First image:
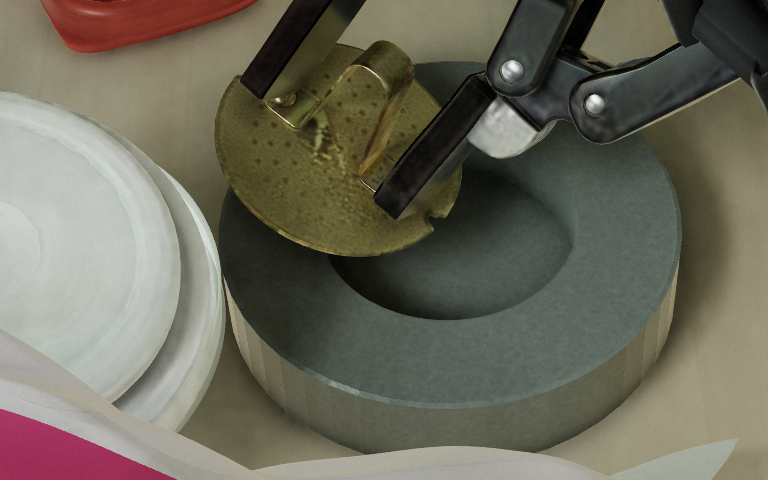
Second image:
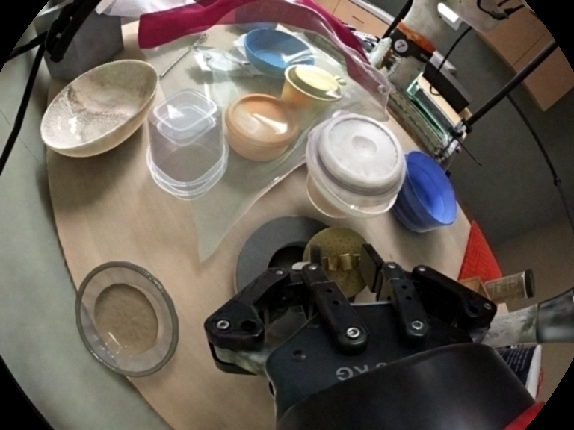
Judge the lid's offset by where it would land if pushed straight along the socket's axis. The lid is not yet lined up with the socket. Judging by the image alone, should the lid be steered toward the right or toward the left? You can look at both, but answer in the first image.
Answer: Toward the right

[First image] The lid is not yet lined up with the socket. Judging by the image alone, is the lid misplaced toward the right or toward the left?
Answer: Toward the left

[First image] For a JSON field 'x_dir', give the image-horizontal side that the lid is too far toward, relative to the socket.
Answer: left

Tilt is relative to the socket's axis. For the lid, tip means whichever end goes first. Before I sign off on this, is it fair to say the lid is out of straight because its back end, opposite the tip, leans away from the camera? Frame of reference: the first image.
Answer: No

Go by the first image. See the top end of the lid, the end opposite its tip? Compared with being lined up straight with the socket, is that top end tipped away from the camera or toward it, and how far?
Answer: Toward the camera, 9 degrees.

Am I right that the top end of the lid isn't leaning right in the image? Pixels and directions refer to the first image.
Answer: No

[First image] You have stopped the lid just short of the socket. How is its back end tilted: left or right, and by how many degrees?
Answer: Right, 19°

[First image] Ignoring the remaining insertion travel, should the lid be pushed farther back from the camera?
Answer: No.

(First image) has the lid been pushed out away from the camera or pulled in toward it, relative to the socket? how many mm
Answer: pushed out away from the camera, 9 mm

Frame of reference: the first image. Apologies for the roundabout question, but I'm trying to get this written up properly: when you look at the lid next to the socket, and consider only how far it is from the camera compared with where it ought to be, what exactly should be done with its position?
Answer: Move it closer to the camera
